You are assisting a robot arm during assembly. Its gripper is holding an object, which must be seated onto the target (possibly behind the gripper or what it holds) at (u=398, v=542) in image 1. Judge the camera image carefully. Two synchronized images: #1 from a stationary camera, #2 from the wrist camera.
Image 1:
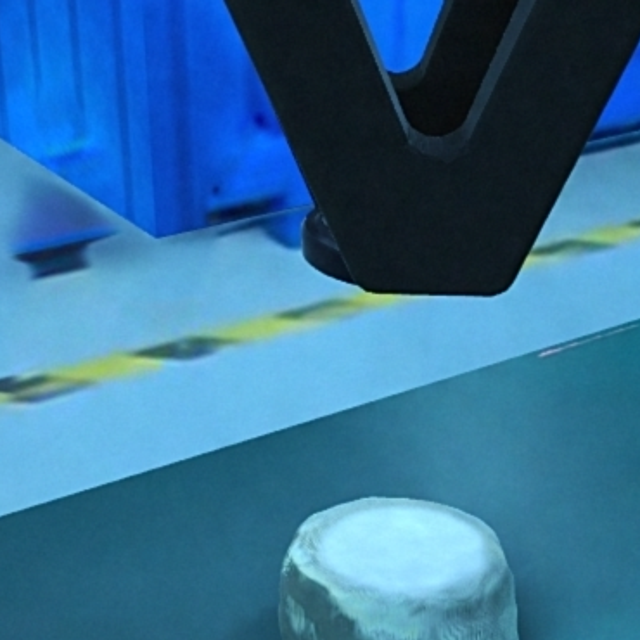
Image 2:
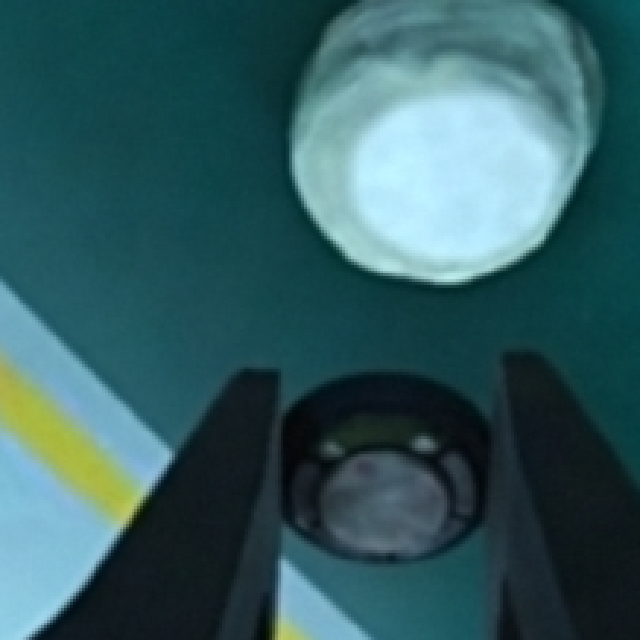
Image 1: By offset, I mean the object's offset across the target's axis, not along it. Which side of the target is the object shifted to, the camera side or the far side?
The far side, 4.6 mm.

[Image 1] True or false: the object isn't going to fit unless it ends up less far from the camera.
True

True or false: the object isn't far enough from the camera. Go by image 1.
False

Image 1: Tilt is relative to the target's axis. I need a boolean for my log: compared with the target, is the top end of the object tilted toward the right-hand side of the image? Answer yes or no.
yes

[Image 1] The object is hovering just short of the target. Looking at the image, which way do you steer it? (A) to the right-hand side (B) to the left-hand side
A

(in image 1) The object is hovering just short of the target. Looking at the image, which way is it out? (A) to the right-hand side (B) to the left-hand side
B
